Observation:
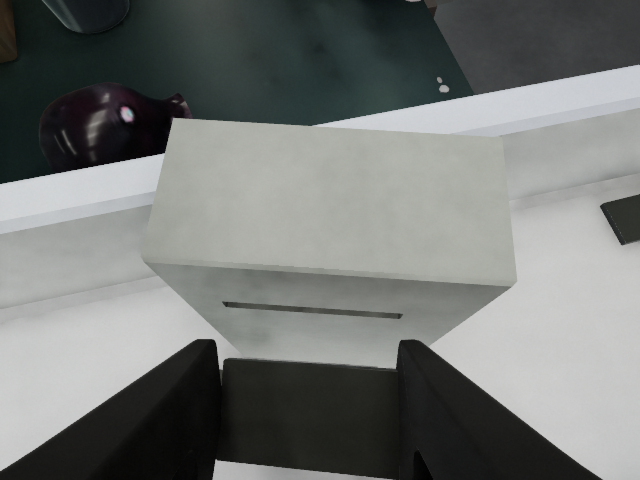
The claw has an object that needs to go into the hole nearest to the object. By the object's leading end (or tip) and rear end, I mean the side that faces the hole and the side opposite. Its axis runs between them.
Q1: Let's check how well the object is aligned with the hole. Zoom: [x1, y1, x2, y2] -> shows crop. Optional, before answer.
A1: [80, 110, 450, 480]
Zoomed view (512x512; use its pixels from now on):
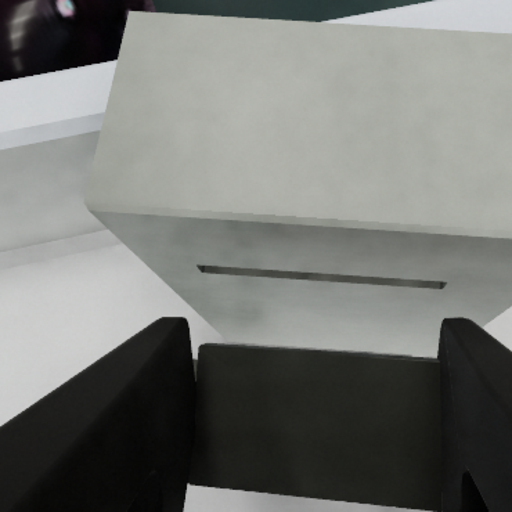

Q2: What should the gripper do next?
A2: Tilt the object's rear end 13 degrees to the near side, pivoting on its leading end. Roll it 9 degrees clockwise, as seen from its rear end. Then slide it straight in.

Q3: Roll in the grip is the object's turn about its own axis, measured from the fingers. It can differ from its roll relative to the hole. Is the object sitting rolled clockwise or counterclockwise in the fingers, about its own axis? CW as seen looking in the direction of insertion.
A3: Counterclockwise
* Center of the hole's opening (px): (321, 277)
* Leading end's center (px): (319, 351)
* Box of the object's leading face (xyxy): [197, 342, 446, 361]
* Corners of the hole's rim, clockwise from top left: (195, 264), (448, 282), (442, 289), (201, 272)

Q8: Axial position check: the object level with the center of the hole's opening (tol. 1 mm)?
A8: No
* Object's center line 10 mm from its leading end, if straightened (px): (312, 447)
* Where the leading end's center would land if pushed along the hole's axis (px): (325, 277)
